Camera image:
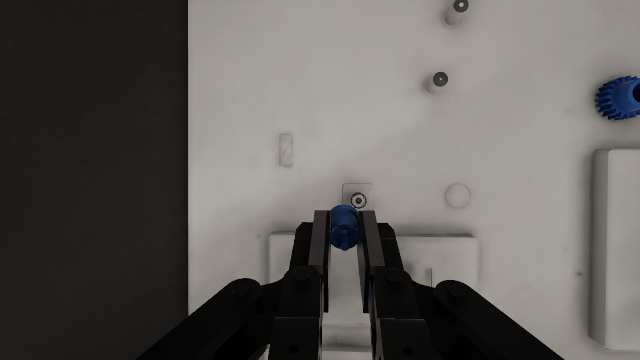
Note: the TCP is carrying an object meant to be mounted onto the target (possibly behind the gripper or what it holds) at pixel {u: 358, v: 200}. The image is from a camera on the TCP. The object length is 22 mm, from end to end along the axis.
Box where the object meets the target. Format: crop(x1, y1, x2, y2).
crop(300, 170, 400, 270)
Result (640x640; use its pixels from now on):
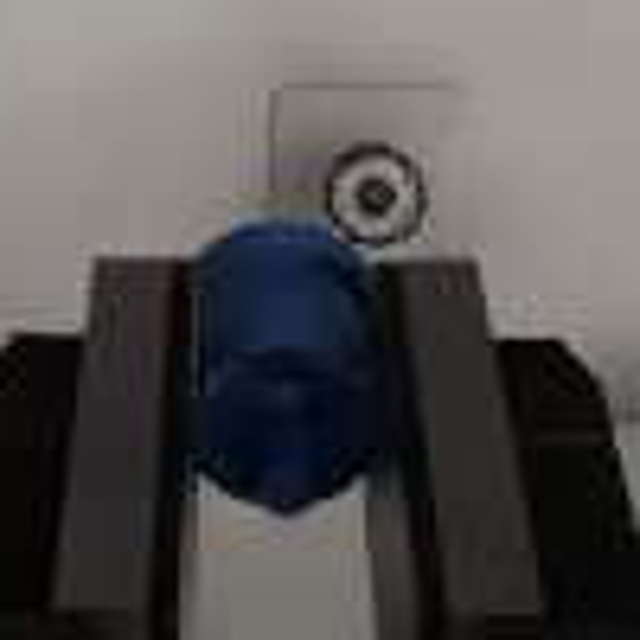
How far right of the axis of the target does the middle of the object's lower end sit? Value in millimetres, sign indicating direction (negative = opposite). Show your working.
Leading end at (278, 304), target at (376, 198)
Gap along the axis ≈ 34.6 mm
Pushed straight on, it lands at (281, 257)
Its miss has a component of 95.1 px left
Scale that way ≈ 11.93 px/mm
Offset = 95.1 / 11.93 = 8.0 mm
=> -8.0
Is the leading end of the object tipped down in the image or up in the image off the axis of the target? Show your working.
Leading end at (278, 304)
20 mm back along its center line: (284, 474)
If it were straight, that would be at (276, 340)
The difference has a component of 138.7 px down in the image
At about 15.95 px/mm, that's 138.7 / 15.95 = 8.7 mm
Its tail end leans asin(8.7 / 20) = 26° that way, so its leading end points up in the image
=> up
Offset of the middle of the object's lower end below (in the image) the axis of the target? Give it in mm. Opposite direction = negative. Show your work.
Leading end at (278, 304), target at (376, 198)
Gap along the axis ≈ 34.6 mm
Pushed straight on, it lands at (281, 257)
Its miss has a component of 59.7 px down in the image
Scale that way ≈ 11.88 px/mm
Offset = 59.7 / 11.88 = 5.0 mm
=> 5.0
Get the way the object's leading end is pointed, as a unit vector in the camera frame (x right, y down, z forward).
[0.04, -0.45, 0.89]
